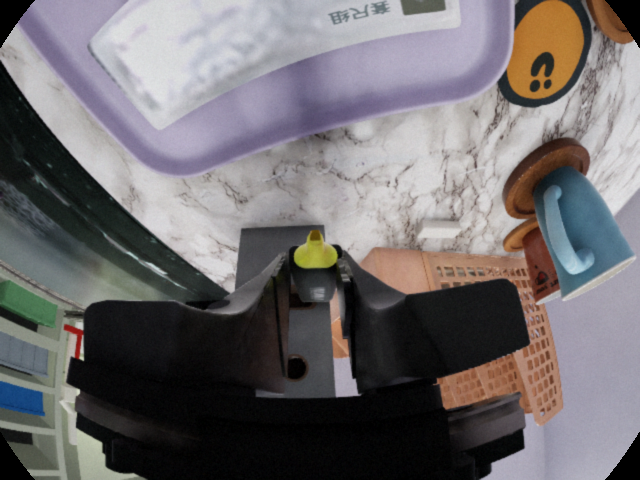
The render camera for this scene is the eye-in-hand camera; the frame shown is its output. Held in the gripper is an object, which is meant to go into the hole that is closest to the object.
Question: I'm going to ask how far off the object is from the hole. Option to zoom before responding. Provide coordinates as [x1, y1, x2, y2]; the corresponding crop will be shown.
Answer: [230, 200, 380, 350]
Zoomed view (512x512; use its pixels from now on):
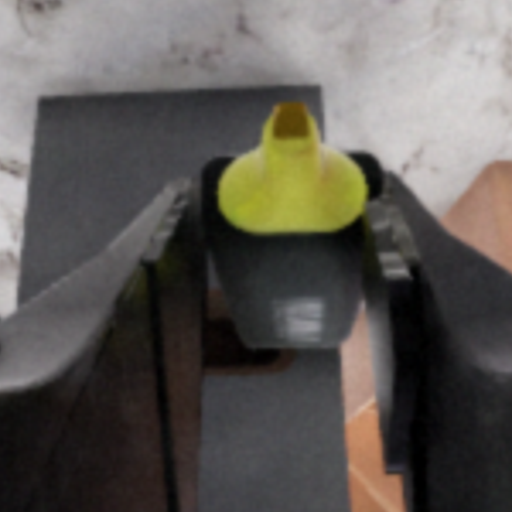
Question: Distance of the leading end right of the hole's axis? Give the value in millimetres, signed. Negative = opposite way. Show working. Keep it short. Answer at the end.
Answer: Leading end at [295, 323], hole at [213, 331]
Gap along the axis ≈ 0.3 mm
Pushed straight in, it lands at [295, 323]
Its miss has a component of 81.8 px right
Scale that way ≈ 4.4 px/mm
Offset = 81.8 / 4.4 = 18.6 mm
=> 18.6
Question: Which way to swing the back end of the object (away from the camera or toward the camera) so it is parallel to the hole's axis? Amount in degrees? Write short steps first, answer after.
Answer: If it were straight, the object would be seen about 19° from end-on
It's seen about 15° from end-on
Its back end leans 19 - 15 = 4° toward the camera, so its leading end points away from the camera
=> 4 degrees away
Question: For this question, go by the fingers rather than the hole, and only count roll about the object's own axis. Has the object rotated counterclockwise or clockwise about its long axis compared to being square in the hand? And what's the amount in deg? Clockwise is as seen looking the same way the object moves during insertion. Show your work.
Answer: Across its leading end, its midline runs from [241, 325] to [348, 321]
Square in the fingers, that would run from [241, 325] to [348, 321]
So it's rolled about 0°
=> 0 degrees
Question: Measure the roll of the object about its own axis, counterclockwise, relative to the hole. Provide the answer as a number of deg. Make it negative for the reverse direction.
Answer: 0
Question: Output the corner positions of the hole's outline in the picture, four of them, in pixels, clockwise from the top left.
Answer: [148, 298], [278, 294], [281, 365], [147, 369]
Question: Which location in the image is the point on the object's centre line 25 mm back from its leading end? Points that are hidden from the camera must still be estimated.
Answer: [294, 290]
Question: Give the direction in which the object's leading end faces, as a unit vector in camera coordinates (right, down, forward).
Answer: [-0.01, 0.46, 0.89]
